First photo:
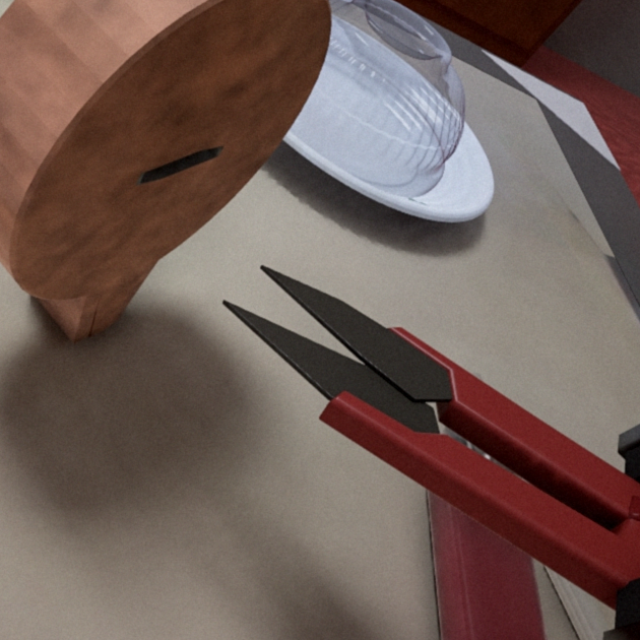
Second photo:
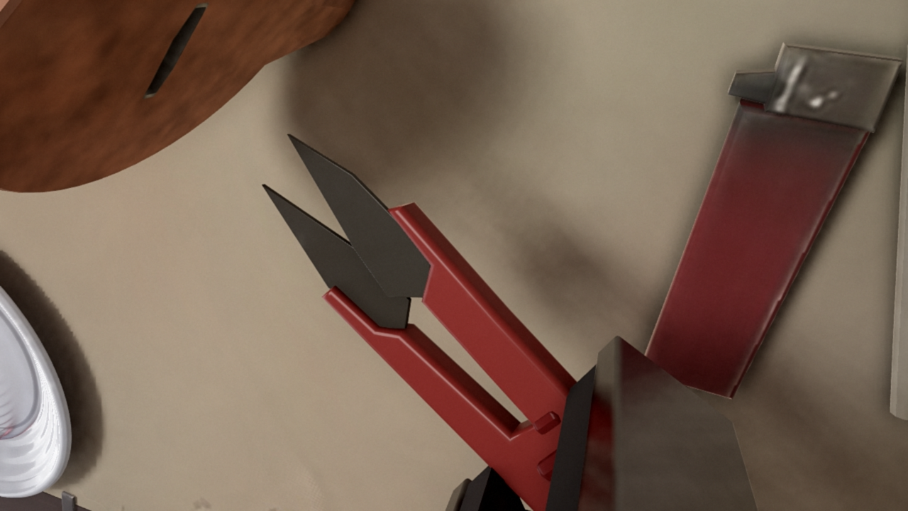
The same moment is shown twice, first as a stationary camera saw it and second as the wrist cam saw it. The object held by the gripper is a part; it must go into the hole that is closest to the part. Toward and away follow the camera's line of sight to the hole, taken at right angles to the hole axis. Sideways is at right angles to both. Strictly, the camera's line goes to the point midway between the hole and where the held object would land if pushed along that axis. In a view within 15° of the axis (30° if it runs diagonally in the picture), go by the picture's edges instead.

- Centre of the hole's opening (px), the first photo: (182,164)
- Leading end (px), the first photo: (242,283)
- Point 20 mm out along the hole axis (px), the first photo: (261,247)
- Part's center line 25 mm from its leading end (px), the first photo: (377,371)
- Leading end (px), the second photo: (275,159)
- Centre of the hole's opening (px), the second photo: (174,53)
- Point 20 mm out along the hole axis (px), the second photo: (259,144)
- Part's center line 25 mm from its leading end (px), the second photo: (370,260)
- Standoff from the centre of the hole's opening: 2.2 cm
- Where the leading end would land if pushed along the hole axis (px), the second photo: (186,64)
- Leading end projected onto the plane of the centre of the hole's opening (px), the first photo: (156,190)
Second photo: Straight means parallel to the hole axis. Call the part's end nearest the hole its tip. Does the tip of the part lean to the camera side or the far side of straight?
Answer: It leans to the far side, by 14°.
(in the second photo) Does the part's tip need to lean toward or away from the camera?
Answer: It needs to lean toward the camera.
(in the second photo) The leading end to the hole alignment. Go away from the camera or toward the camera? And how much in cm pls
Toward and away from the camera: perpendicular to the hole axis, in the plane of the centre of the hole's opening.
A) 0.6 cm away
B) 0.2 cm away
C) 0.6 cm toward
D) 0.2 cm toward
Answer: C
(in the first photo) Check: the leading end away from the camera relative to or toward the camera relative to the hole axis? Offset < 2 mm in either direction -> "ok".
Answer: ok
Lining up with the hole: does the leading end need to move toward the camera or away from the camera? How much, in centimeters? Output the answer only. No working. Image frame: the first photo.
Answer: 0.1 cm toward
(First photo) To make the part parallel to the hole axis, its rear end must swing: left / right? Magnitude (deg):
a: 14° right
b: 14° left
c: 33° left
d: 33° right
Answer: b
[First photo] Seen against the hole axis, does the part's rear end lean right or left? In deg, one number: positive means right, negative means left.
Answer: +14
